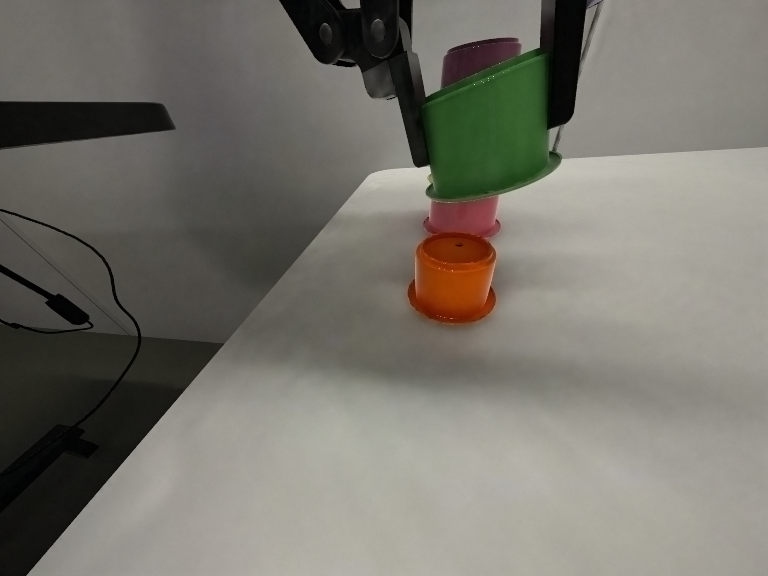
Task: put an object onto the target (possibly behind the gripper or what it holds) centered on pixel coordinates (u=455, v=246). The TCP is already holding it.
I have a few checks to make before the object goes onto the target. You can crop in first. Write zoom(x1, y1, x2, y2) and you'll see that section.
zoom(360, 0, 710, 350)
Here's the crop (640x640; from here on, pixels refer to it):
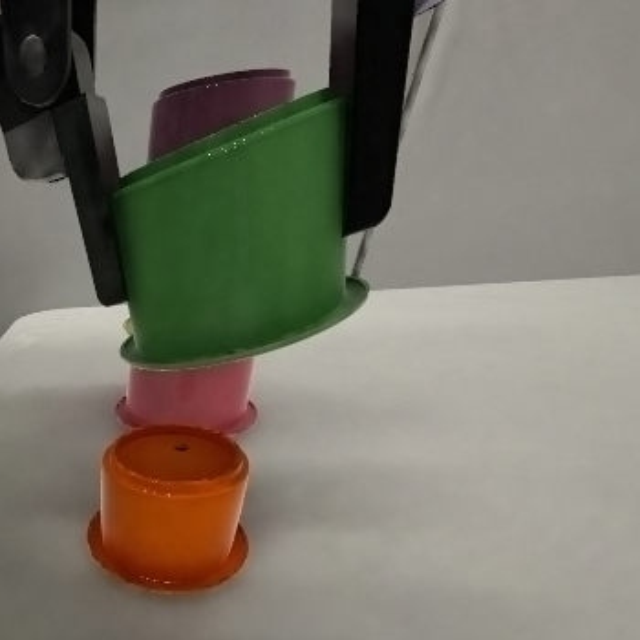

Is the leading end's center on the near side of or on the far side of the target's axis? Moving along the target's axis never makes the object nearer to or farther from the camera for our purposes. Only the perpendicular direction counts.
far side

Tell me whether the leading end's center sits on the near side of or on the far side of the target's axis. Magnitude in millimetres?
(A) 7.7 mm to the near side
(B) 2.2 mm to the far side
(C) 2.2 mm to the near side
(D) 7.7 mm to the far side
D

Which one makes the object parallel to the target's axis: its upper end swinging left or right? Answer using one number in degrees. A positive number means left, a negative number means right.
-14

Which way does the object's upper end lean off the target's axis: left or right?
left
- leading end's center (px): (230, 326)
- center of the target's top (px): (174, 450)
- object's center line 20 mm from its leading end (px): (222, 233)
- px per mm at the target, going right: 3.6
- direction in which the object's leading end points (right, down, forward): [0.32, 0.78, 0.54]
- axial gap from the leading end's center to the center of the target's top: 31.2 mm
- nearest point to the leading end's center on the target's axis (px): (187, 334)
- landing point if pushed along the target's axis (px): (211, 440)
